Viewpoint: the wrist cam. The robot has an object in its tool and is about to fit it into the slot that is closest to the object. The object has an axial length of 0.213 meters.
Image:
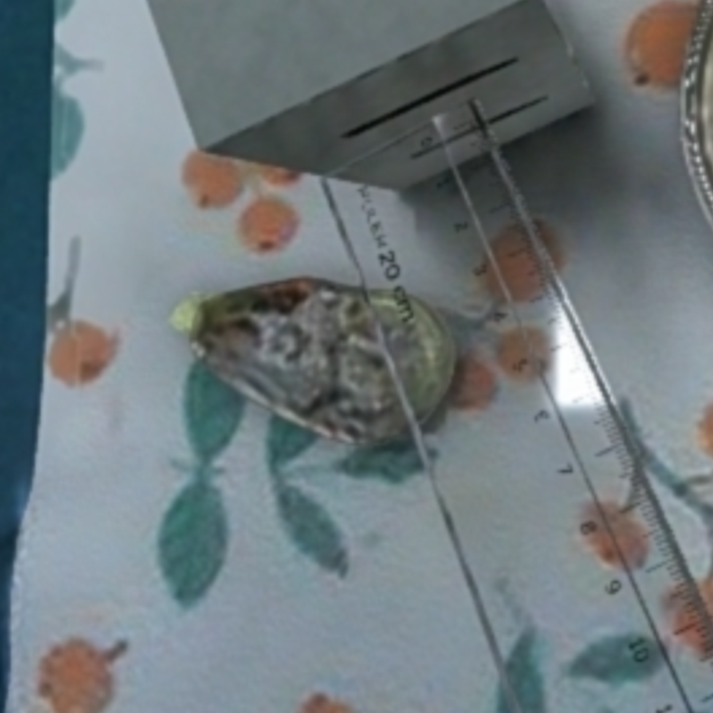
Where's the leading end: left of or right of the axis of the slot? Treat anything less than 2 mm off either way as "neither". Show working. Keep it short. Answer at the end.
Leading end at (396, 137), slot at (428, 98)
Gap along the axis ≈ 4.3 mm
Pushed straight in, it lands at (388, 118)
Its miss has a component of 44.4 px left
Scale that way ≈ 4.75 px/mm
Offset = 44.4 / 4.75 = 9.3 mm
=> Left
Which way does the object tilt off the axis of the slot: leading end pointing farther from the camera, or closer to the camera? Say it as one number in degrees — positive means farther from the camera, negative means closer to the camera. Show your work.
If it were straight, the object would be seen about 76° from end-on
It's seen about 64° from end-on
Its rear end leans 76 - 64 = 12° closer to the camera, so its leading end points farther from the camera
=> +12
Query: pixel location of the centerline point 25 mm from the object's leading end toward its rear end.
(438, 240)
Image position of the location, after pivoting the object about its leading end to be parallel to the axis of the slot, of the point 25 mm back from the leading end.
(439, 246)
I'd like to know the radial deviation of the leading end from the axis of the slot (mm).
10.1
